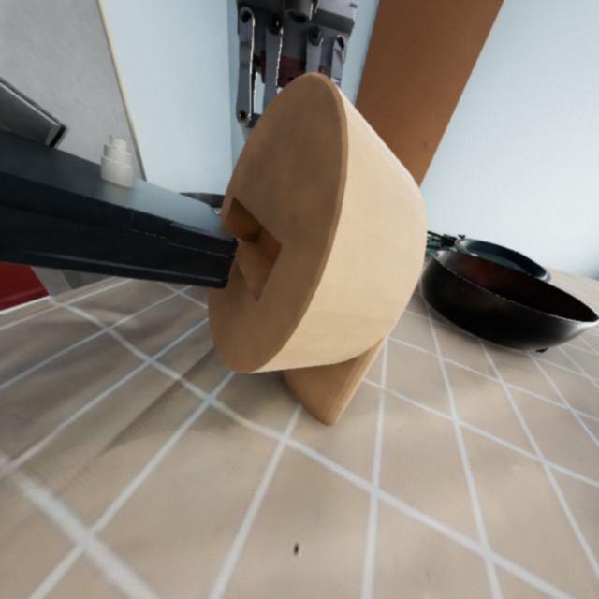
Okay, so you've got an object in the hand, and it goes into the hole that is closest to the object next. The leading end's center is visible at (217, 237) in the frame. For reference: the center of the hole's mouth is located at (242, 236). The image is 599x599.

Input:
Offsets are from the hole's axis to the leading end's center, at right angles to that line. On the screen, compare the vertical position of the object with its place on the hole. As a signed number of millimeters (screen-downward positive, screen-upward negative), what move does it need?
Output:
-3.1 mm

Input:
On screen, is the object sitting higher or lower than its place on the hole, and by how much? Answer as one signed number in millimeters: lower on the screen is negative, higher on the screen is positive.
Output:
-3.1 mm

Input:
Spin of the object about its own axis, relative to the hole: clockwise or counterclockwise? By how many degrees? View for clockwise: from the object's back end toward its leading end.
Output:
4 degrees counterclockwise

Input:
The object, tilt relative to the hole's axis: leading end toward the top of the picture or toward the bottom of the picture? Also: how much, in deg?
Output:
2 degrees up

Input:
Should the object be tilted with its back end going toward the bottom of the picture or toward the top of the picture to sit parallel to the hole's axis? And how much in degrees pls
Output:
2 degrees up

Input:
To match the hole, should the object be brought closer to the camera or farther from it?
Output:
Closer
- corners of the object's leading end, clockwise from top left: (209, 204), (242, 241), (228, 290), (203, 236)
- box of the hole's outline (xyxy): [222, 195, 282, 303]
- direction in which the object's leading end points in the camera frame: [0.79, 0.09, 0.61]
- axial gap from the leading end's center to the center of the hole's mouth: 6.9 mm
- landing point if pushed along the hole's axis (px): (235, 243)
